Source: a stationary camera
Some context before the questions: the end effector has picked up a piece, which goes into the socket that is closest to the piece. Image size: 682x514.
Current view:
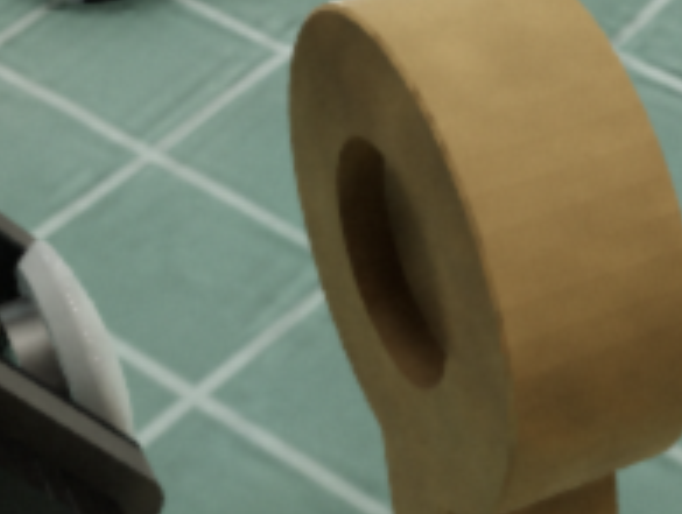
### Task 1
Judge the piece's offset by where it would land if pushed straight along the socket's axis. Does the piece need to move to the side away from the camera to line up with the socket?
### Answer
Yes

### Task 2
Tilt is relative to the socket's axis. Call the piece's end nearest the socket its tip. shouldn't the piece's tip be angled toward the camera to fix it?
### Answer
no

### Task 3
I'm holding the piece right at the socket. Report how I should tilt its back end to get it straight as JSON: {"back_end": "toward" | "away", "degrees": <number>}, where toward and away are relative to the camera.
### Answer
{"back_end": "toward", "degrees": 4.5}

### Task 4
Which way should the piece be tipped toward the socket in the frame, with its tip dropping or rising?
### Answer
dropping
